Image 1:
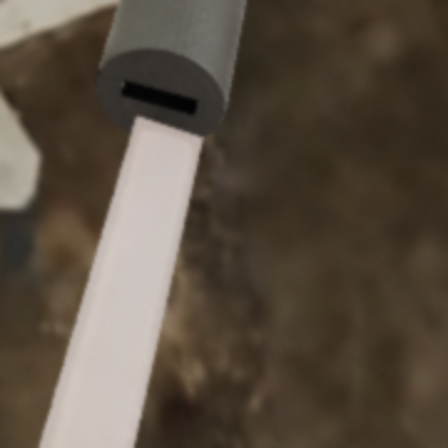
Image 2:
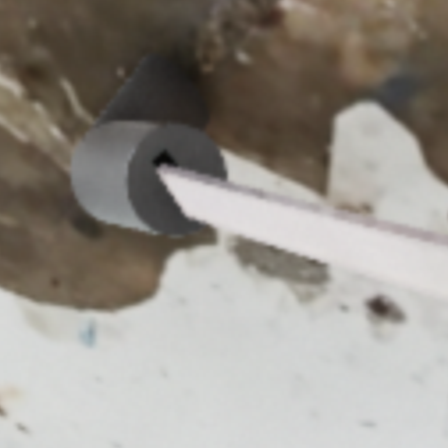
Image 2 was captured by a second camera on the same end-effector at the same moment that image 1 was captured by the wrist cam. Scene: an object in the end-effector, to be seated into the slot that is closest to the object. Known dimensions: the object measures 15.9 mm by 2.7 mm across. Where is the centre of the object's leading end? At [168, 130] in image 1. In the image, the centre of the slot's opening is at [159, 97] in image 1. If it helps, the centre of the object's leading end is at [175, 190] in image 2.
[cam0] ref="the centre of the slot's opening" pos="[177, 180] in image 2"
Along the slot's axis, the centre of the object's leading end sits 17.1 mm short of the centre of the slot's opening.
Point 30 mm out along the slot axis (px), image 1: [137, 188]
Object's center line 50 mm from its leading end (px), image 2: [249, 213]
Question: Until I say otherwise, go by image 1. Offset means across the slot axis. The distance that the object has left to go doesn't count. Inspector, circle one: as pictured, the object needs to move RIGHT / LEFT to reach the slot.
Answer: Left
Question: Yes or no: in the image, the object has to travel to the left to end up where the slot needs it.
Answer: Yes
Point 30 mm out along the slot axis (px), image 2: [221, 185]
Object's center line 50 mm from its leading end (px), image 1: [125, 296]
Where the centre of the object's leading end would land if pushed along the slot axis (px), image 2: [151, 186]
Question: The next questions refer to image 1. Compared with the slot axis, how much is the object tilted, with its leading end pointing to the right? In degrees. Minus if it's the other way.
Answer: 1
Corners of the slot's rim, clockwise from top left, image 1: [124, 80], [198, 100], [194, 115], [121, 95]
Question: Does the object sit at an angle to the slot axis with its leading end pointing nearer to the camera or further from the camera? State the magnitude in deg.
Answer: Further, 4°
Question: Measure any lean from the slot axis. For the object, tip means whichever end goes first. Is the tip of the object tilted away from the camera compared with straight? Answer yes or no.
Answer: yes
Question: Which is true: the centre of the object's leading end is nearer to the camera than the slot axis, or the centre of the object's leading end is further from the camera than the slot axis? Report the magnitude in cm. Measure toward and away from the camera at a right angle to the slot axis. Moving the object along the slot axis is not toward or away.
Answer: Nearer, 0.74 cm
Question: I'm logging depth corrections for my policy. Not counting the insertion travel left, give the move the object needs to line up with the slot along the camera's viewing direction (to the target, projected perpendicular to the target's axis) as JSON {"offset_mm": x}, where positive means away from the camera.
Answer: {"offset_mm": 7.4}
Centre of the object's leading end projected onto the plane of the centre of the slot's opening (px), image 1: [180, 80]
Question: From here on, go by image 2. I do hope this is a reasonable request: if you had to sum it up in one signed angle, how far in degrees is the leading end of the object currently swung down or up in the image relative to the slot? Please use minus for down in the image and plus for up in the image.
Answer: +3°
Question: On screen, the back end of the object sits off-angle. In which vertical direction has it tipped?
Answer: Down
